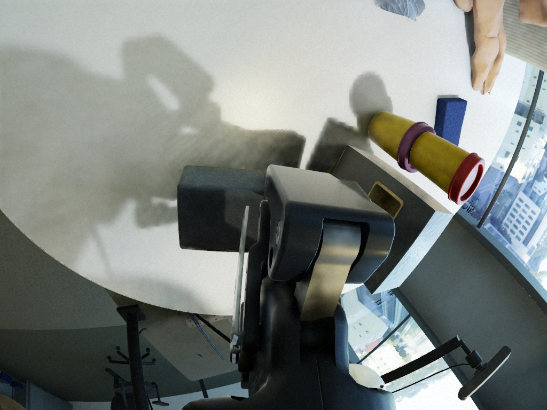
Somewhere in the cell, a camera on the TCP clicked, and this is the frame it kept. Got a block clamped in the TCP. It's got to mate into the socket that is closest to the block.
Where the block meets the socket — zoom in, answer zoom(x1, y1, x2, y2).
zoom(150, 90, 470, 410)
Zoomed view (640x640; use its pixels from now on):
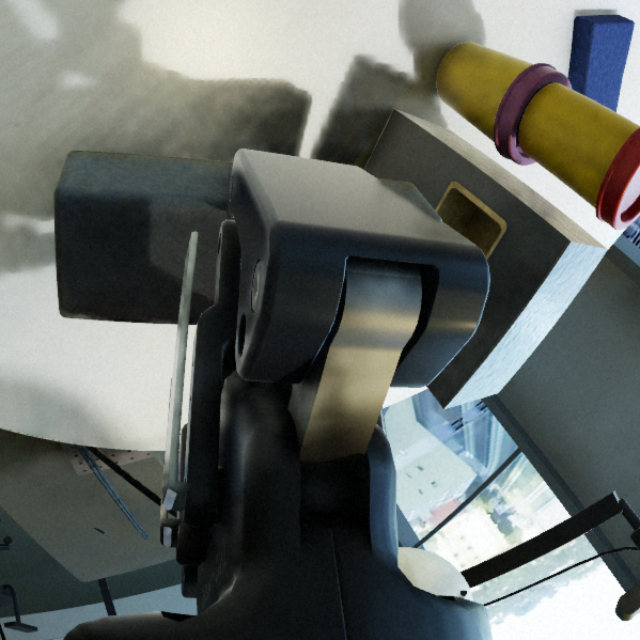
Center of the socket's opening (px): x=444, y=259
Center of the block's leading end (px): x=406, y=255
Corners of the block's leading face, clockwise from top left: x=414, y=181, x=447, y=221, x=397, y=326, x=374, y=281
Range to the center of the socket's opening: 21.2 cm
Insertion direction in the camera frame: [0.86, 0.09, 0.51]
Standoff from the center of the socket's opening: 2.54 cm
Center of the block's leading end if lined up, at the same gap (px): x=405, y=256
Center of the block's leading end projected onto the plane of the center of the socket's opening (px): x=445, y=258

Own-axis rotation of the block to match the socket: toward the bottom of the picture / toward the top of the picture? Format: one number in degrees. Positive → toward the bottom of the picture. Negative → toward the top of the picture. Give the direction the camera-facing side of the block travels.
-1

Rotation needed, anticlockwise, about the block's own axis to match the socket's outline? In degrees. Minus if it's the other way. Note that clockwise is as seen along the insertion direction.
1

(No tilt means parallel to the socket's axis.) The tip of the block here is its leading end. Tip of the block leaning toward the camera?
Yes

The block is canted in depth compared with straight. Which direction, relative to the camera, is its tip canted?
Toward the camera

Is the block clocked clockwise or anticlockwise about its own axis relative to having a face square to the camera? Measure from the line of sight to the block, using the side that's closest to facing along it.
Clockwise
